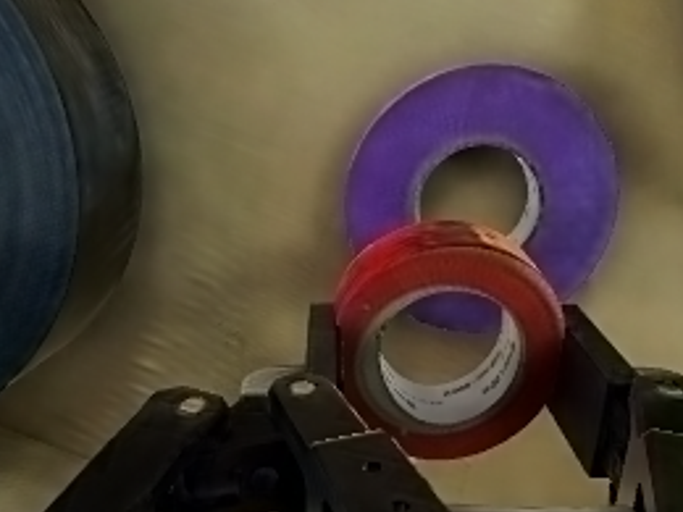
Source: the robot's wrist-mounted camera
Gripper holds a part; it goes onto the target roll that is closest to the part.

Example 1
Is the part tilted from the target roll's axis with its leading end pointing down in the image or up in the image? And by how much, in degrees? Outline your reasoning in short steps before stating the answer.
Leading end at (436, 326)
10 mm back along its center line: (443, 345)
If it were straight, that would be at (438, 340)
The difference has a component of 5.1 px down in the image
At about 4.23 px/mm, that's 5.1 / 4.23 = 1.2 mm
Its back end leans asin(1.2 / 10) = 7° that way, so its leading end points up in the image
=> 7° up

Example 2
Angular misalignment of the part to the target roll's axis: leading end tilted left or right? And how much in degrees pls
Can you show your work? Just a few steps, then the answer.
Leading end at (436, 326)
10 mm back along its center line: (443, 345)
If it were straight, that would be at (438, 340)
The difference has a component of 5.0 px right
At about 4.58 px/mm, that's 5.0 / 4.58 = 1.1 mm
Its back end leans asin(1.1 / 10) = 6° that way, so its leading end points left
=> 6° left

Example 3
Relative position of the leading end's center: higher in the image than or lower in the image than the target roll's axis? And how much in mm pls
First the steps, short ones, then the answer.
Leading end at (436, 326), target roll at (480, 206)
Gap along the axis ≈ 38.7 mm
Pushed straight on, it lands at (429, 281)
Its miss has a component of 76.1 px down in the image
Scale that way ≈ 3.52 px/mm
Offset = 76.1 / 3.52 = 21.6 mm
=> 21.6 mm lower
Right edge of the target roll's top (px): (622, 210)
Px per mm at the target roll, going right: 3.7
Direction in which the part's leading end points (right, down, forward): [0.02, -0.43, 0.90]
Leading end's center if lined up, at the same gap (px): (498, 237)
